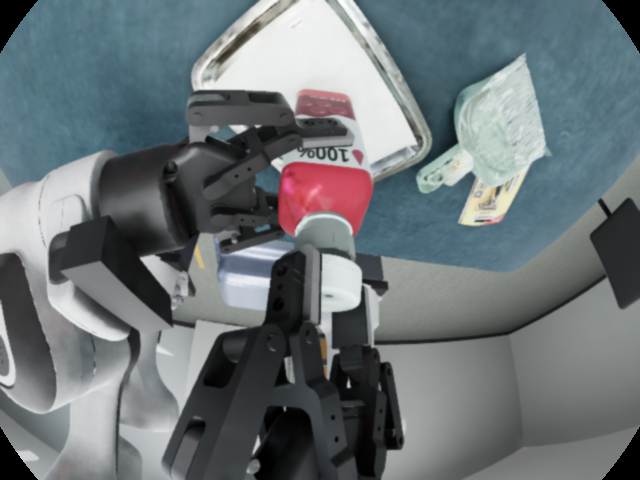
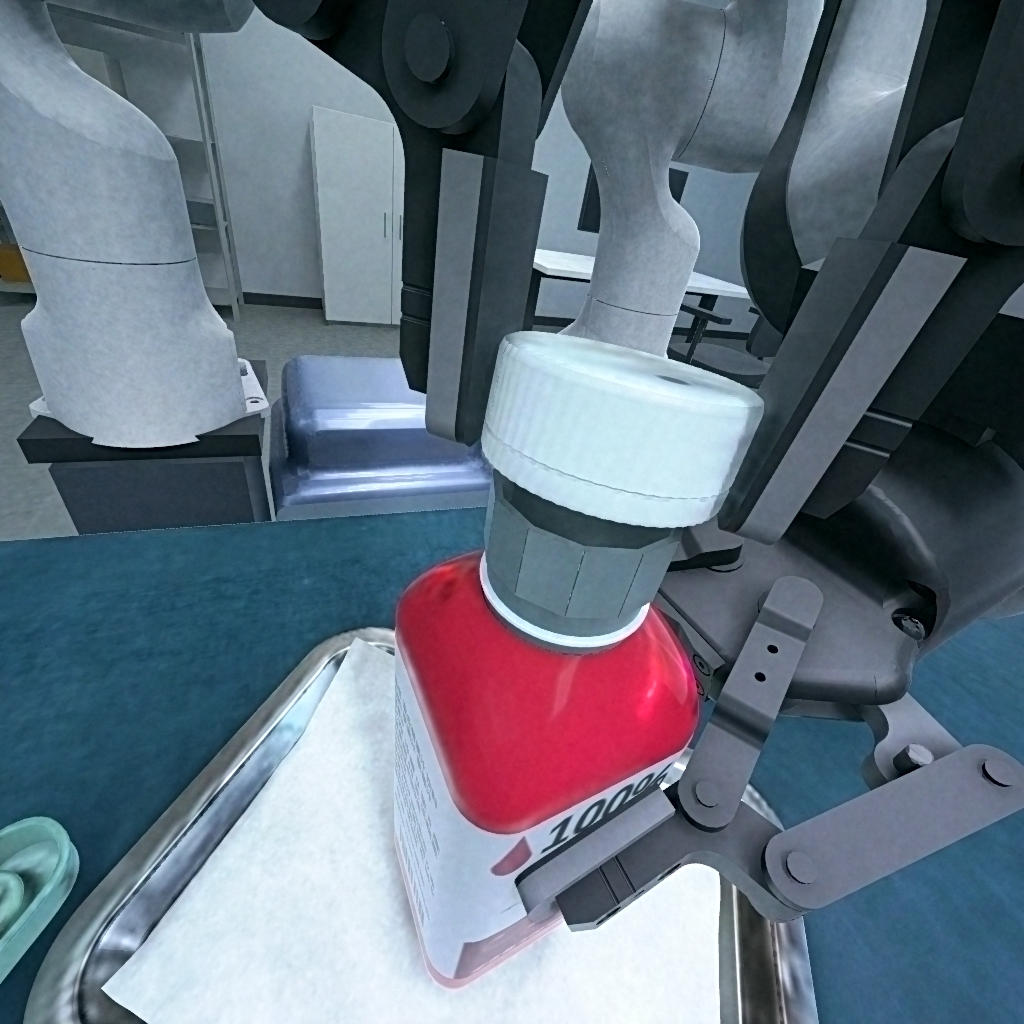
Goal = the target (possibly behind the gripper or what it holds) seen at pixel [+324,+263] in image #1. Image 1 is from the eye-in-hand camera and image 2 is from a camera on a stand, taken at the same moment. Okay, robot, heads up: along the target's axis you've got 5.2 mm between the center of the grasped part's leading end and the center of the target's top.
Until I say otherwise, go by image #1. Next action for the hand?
Tilt the grasped part's back end 6° right and 4° toward the camera, pivoting on its leading end. Then guide it straight on.
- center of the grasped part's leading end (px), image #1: [324, 271]
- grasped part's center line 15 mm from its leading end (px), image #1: [321, 296]
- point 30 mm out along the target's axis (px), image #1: [324, 314]
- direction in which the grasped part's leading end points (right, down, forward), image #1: [0.11, -0.85, 0.52]
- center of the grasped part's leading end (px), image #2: [598, 466]
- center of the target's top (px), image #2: [589, 490]
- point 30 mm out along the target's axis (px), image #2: [643, 313]
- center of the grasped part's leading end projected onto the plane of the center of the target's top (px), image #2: [590, 491]
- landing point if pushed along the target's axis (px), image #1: [324, 263]
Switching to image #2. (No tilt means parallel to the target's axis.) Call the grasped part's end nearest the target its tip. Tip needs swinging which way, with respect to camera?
Away from the camera.
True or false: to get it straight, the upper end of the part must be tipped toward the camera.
True
